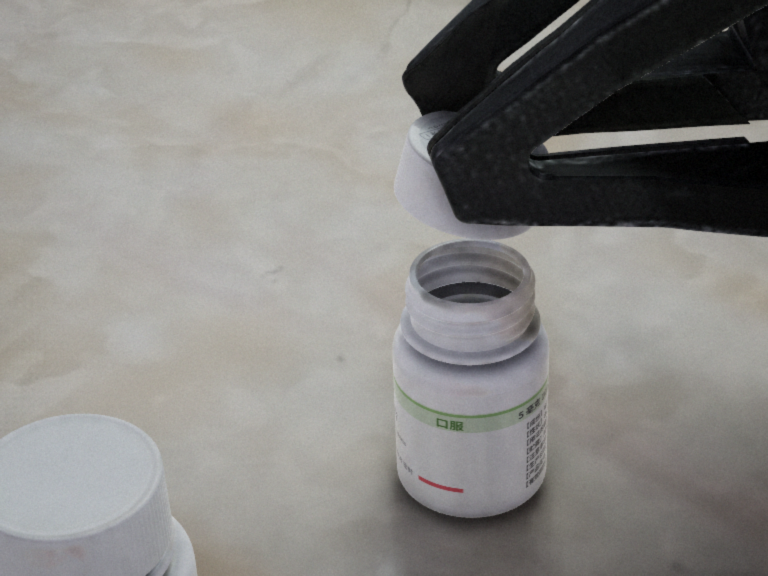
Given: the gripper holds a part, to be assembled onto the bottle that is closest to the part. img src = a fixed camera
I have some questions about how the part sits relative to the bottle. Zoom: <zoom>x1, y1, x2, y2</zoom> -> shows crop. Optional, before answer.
<zoom>320, 120, 580, 380</zoom>
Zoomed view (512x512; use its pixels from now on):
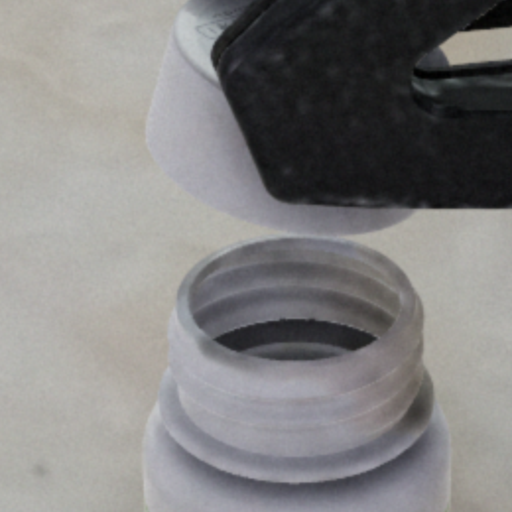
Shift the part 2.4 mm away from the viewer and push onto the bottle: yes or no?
No. That move goes the wrong way. Tilt the part's tail end 12.0° to the left and 2.3° toward the viewer, pivoting on its leading end. Move the part 2.4 mm toward the viewer. Then guide it straight on.
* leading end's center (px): [288, 157]
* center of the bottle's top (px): [296, 296]
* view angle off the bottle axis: 55.3°
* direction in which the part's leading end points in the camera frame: [-0.17, 0.82, 0.54]
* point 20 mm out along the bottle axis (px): [294, 110]
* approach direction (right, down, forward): [0.03, 0.82, 0.58]
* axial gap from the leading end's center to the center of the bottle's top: 13.5 mm
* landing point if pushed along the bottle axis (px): [289, 281]
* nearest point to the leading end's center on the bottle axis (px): [295, 172]
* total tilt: 12.2°
